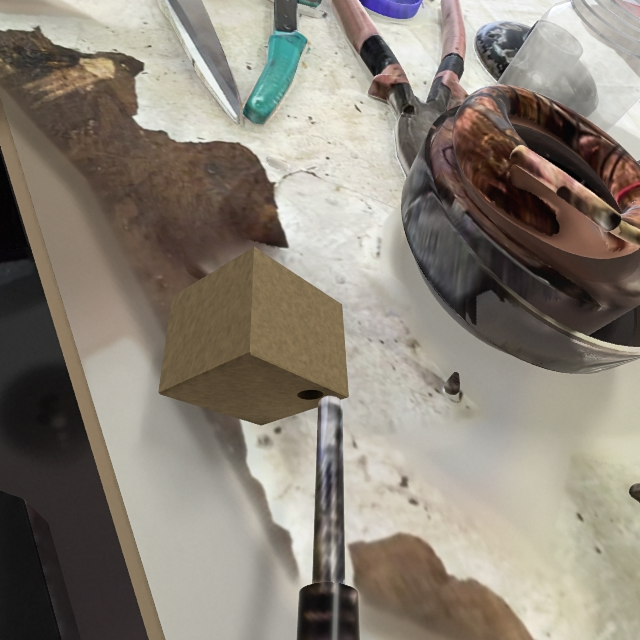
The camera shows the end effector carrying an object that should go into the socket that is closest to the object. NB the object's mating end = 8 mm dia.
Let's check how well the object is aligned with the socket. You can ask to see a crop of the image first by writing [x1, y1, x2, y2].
[290, 360, 420, 490]
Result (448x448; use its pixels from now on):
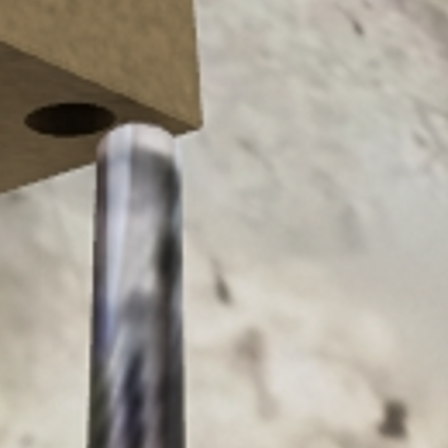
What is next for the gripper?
Swing the object's tail end 3° right and 18° to the far side, pivoting on its leading end. Move the object 6.5 mm left and 1.5 mm to the far side. Then slide it straight in.
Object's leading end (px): (139, 144)
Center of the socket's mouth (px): (70, 120)
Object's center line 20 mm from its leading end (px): (137, 328)
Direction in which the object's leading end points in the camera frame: [0.02, -0.66, 0.75]
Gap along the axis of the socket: 3.3 mm
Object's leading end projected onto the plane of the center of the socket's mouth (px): (137, 111)
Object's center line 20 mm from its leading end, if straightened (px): (150, 358)
